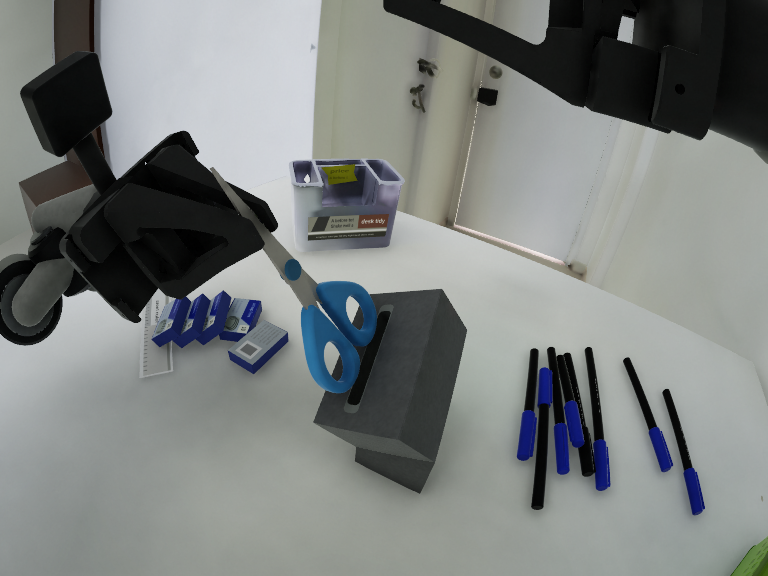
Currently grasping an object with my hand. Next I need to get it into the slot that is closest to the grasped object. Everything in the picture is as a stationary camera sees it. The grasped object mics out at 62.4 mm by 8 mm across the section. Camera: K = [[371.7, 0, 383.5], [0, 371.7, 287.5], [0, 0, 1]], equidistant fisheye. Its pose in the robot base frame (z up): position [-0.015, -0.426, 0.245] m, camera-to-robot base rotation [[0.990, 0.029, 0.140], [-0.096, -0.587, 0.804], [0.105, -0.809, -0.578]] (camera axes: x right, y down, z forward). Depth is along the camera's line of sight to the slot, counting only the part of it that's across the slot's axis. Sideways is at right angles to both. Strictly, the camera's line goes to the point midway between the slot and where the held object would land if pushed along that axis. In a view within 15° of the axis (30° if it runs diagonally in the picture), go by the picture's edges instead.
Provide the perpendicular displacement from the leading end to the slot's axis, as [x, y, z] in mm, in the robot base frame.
[2.7, 1.1, 2.1]
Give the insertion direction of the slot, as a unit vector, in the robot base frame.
[0.58, 0.11, -0.81]
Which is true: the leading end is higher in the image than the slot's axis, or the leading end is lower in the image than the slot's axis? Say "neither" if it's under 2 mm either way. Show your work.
Leading end at (361, 355), slot at (369, 355)
Gap along the axis ≈ 3.9 mm
Pushed straight in, it lands at (365, 359)
Its miss has a component of 5.9 px down in the image
Scale that way ≈ 1.7 px/mm
Offset = 5.9 / 1.7 = 3.5 mm
So: Lower
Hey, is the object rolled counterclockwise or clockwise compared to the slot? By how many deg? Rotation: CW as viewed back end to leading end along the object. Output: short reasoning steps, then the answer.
Across its leading end, its midline runs from (349, 387) to (373, 326)
Matched to the slot, that would run from (348, 387) to (373, 326)
So it's rolled about 0°
So: 0 degrees
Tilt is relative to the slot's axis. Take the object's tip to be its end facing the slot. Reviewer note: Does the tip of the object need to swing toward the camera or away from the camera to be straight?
The tip needs to swing 2° toward the camera.
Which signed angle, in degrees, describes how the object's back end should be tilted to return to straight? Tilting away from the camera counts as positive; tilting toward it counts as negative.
+2°
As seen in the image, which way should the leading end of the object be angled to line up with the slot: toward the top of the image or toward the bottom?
top
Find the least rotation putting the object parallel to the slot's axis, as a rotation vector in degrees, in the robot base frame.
[1, -5, 0]
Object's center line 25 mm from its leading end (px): (340, 331)
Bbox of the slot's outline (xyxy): [348, 310, 389, 404]
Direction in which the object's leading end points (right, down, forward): [0.41, 0.65, 0.64]
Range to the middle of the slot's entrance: 21.9 cm
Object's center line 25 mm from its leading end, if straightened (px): (337, 333)
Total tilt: 5 degrees
